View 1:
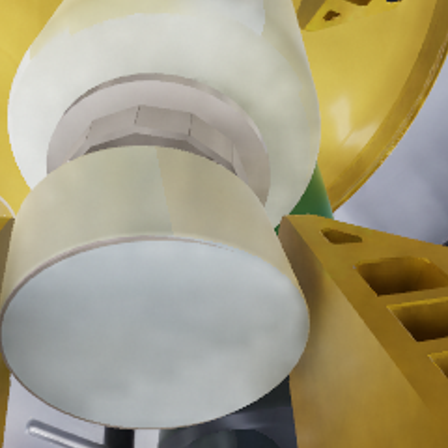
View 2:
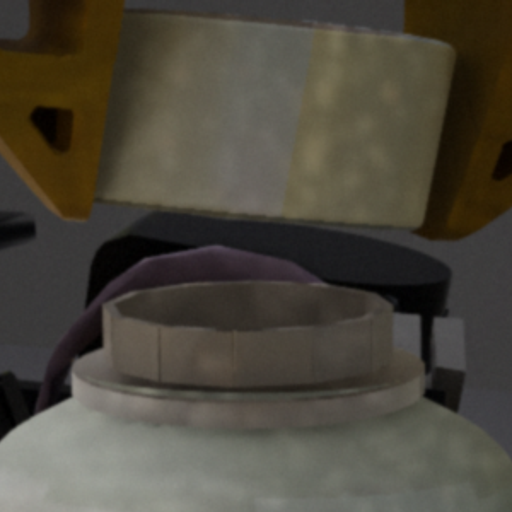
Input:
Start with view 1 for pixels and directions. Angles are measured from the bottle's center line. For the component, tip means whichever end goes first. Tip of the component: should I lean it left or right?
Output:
Right.
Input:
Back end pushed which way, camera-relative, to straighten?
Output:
Away from the camera.
